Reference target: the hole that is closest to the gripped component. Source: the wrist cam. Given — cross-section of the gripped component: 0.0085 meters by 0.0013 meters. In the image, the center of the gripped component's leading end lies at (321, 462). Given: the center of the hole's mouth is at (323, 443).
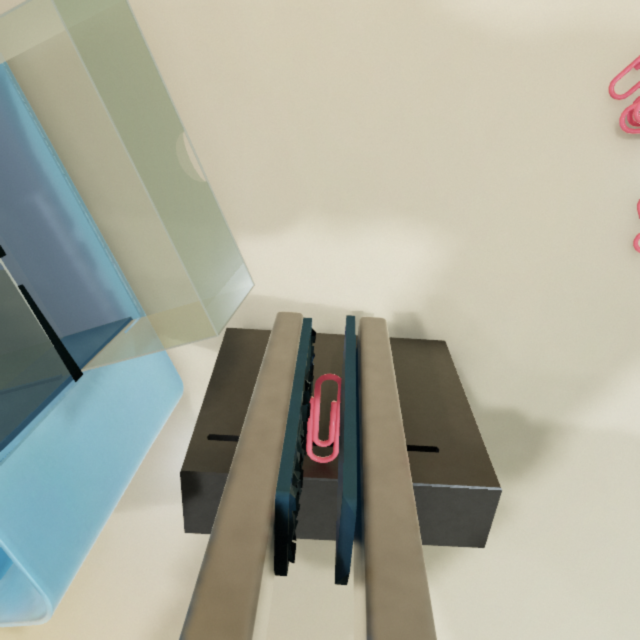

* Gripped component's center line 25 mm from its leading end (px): (326, 388)
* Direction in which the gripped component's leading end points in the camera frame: [-0.04, 0.84, 0.54]
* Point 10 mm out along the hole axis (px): (326, 414)
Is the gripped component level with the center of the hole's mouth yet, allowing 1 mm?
Yes
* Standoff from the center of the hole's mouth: 0.7 mm
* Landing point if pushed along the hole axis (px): (321, 464)
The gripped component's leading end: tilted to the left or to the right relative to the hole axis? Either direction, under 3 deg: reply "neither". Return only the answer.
neither
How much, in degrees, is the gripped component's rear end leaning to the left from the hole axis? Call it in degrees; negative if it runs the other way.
1.0
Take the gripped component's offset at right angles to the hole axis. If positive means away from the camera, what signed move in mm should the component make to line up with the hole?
+8.1 mm
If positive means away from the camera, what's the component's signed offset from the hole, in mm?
-8.1 mm
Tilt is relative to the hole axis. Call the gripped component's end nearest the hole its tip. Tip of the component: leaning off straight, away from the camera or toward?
Away
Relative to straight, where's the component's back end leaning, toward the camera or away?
It's leaning toward the camera.
